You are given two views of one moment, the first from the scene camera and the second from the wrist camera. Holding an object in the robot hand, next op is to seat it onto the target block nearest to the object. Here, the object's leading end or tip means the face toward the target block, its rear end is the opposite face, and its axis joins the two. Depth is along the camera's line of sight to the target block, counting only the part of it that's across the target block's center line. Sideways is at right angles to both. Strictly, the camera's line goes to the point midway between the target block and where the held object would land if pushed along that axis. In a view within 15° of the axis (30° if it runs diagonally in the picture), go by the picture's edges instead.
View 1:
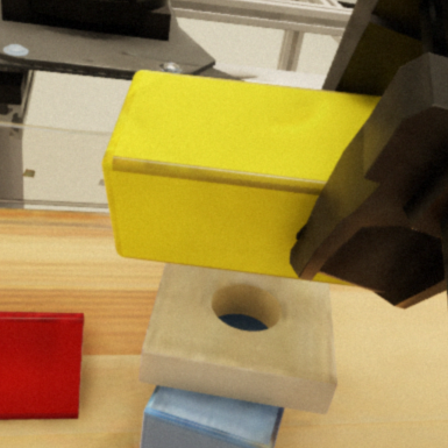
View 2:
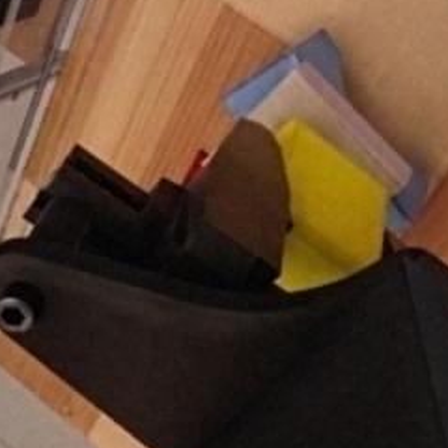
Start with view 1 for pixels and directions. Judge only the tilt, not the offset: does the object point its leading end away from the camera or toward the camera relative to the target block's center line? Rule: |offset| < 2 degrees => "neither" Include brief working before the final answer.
If it were straight, the object would be seen about 58° from end-on
It's seen about 40° from end-on
Its rear end leans 58 - 40 = 18° toward the camera, so its leading end points away from the camera
=> away
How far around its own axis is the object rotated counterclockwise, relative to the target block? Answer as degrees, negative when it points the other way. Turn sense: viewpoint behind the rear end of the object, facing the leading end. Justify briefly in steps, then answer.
Across its leading end, its midline runs from [131, 210] to [397, 243]
Matched to the target block, that would run from [130, 212] to [397, 240]
So it's rolled about 1° clockwise
=> -1
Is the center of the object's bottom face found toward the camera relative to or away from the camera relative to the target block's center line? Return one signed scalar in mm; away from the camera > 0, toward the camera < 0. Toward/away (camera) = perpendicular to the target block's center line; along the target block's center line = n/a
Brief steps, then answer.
View 1: leading end at [263, 226], target block at [245, 306]
View 2: leading end at [263, 214], target block at [296, 174]
Let g be the gap along the axis, d the offset away from view 1's camera, and s the offset to the right in view 1
s ≈ 0.0 mm
In view 1 it looks 18.2 mm out along the axis: 0.78 g + 0.63 d = 18.2
In view 2 it looks 0.3 mm across the axis (right is positive): -0.98 d + 0.18 s = 0.3
Solving: g = 23.6 mm, d = -0.3 mm
=> -0.3
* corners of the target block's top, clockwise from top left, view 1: [169, 242], [330, 270], [339, 385], [138, 351]
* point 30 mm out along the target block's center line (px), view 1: [268, 202]
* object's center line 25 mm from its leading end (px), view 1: [271, 144]
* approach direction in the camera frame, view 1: [-0.17, 0.81, 0.55]
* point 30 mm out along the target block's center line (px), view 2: [252, 225]
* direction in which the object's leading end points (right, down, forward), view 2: [0.22, -0.54, 0.81]
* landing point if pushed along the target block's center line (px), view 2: [296, 175]
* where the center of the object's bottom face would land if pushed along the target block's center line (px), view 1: [245, 307]
